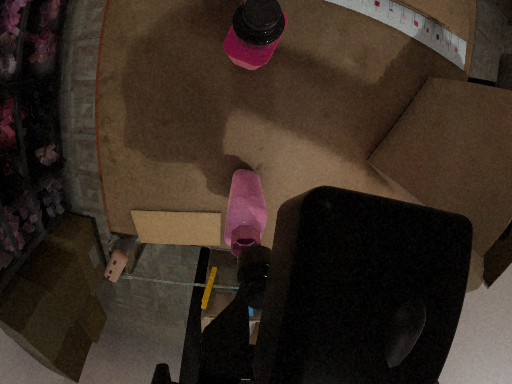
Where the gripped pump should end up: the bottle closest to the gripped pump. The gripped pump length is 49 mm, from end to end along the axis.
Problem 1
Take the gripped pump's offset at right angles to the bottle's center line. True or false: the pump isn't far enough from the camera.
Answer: False

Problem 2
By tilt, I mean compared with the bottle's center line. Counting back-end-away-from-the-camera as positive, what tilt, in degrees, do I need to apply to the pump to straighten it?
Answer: 7 degrees

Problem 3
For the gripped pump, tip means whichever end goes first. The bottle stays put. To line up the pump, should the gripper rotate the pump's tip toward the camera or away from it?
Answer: Rotate the tip 7° toward the camera.

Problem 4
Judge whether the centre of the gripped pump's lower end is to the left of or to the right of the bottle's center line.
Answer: Right

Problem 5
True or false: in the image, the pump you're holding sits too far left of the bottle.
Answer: False

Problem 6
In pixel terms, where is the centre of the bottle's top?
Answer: (245, 249)

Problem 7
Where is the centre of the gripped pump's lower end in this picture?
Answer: (256, 261)

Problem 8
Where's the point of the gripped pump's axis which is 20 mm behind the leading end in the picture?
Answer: (258, 275)

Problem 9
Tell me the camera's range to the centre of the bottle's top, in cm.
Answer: 21.5 cm

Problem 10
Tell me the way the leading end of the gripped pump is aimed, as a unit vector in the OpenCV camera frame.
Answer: [-0.06, -0.35, 0.94]

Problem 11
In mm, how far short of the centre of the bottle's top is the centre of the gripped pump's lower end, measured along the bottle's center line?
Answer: 13.8 mm

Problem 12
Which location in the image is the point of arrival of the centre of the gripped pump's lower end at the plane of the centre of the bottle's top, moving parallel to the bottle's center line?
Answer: (255, 251)

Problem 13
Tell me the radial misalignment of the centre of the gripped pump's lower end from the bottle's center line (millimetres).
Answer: 9.9
